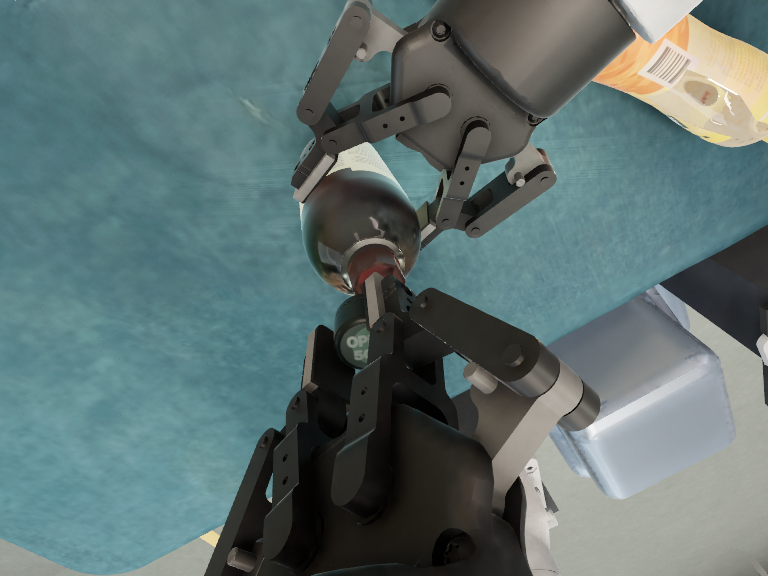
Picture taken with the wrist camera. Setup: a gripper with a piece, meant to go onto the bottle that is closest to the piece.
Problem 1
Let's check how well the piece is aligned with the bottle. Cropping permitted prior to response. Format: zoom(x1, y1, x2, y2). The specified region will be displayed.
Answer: zoom(290, 250, 430, 390)
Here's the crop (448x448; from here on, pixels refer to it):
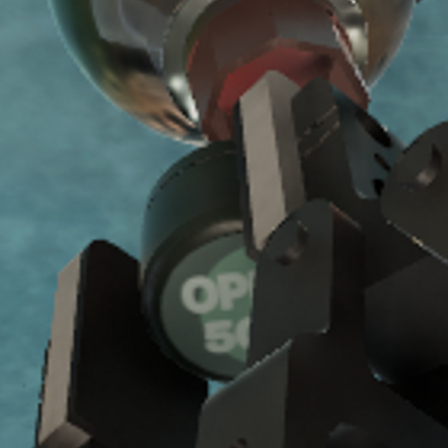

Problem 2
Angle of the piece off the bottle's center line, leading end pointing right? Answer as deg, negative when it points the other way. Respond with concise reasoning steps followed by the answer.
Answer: Leading end at (246, 225)
10 mm back along its center line: (250, 267)
If it were straight, that would be at (257, 266)
The difference has a component of 7.2 px left
At about 7.37 px/mm, that's 7.2 / 7.37 = 1.0 mm
Its rear end leans asin(1.0 / 10) = 6° that way, so its leading end points right
So: +6

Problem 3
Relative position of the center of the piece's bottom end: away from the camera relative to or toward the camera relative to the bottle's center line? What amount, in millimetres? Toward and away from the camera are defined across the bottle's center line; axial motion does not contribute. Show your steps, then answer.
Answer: Leading end at (246, 225), bottle at (286, 113)
Gap along the axis ≈ 7.9 mm
Pushed straight on, it lands at (238, 194)
Its miss has a component of 63.5 px away from the camera
Scale that way ≈ 5.8 px/mm
Offset = 63.5 / 5.8 = 10.9 mm
So: 10.9 mm away

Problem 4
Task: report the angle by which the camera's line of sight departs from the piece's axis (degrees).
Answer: 35

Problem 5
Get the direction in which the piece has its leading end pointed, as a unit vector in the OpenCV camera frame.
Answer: [-0.08, -0.51, 0.86]
